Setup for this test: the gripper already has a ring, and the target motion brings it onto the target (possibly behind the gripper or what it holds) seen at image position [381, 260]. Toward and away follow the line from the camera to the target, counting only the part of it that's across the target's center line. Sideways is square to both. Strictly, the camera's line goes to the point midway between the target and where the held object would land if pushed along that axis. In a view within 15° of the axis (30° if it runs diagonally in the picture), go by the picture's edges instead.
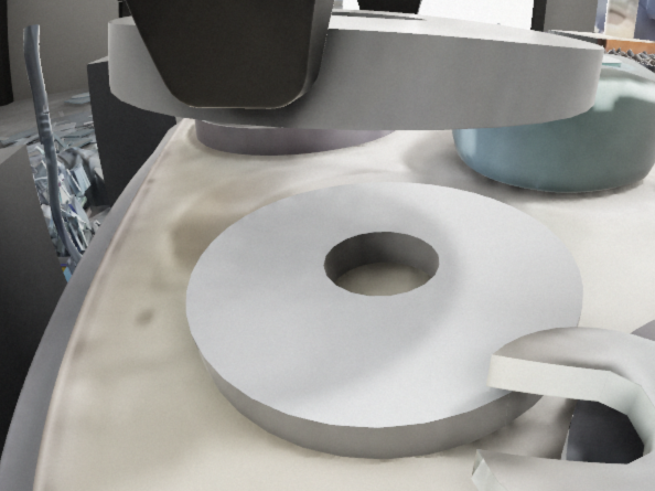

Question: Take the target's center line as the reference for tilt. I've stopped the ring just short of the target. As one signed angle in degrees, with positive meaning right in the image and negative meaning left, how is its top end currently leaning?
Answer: 3°
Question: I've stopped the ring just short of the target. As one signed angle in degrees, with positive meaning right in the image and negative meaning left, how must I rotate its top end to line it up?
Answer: -3°
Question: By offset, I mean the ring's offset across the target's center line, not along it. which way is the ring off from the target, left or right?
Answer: left
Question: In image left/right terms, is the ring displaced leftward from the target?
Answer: Yes
